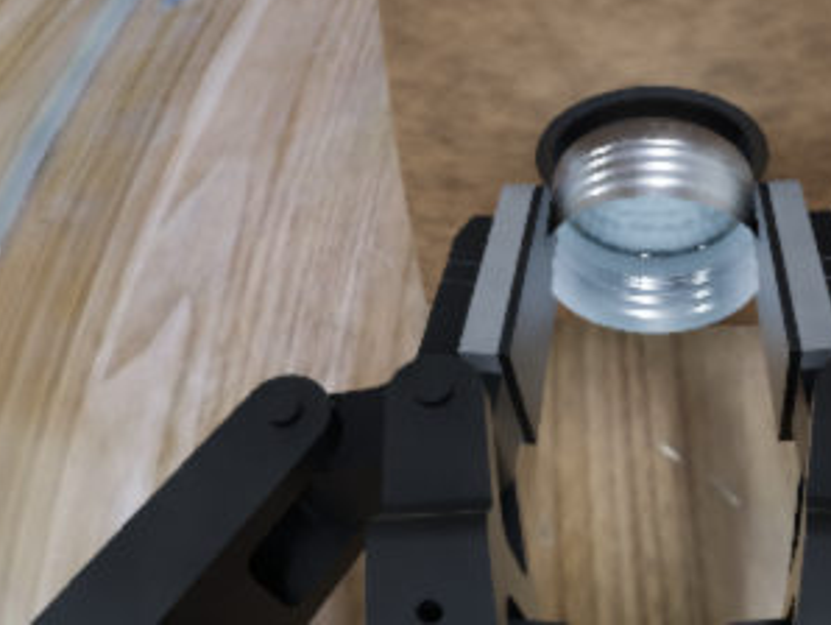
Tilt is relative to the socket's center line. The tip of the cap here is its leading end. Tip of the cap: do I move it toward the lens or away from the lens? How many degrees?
Toward the lens, 9°
